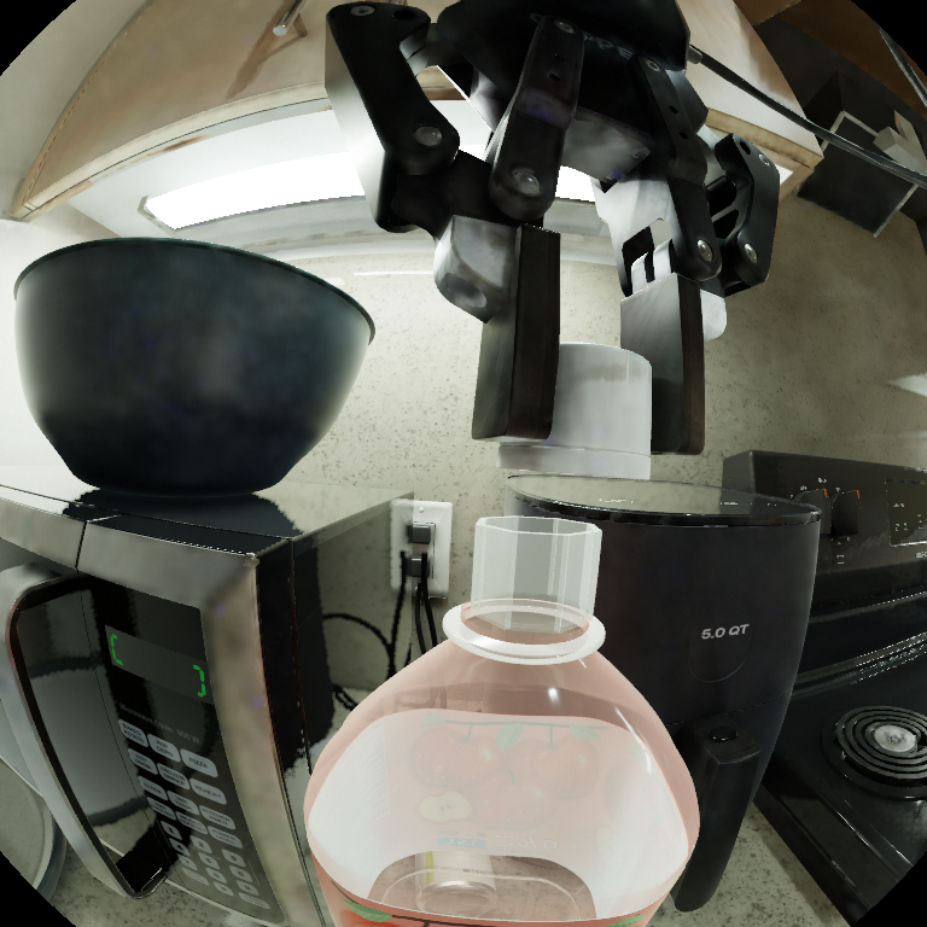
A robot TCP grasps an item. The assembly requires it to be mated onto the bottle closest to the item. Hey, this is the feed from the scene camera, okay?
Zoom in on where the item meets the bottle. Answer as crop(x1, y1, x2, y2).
crop(440, 300, 740, 600)
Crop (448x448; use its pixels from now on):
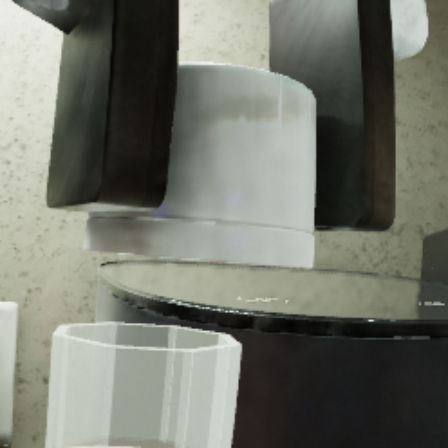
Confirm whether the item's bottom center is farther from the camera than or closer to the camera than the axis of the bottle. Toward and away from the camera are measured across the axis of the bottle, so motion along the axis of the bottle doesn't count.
farther
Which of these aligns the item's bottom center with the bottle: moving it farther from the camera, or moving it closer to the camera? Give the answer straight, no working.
closer
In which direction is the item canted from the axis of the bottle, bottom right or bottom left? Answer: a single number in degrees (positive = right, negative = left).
-1
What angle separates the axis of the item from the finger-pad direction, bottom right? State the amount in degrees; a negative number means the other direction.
0
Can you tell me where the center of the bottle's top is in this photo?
(147,335)
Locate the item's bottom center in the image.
(198,260)
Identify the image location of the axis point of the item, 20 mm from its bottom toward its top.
(206,112)
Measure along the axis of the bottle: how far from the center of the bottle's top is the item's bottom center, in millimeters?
10.0 mm
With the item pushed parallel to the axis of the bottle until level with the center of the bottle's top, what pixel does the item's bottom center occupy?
(193,334)
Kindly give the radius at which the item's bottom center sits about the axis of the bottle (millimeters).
7.0 mm
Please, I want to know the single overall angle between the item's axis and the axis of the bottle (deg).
1 deg
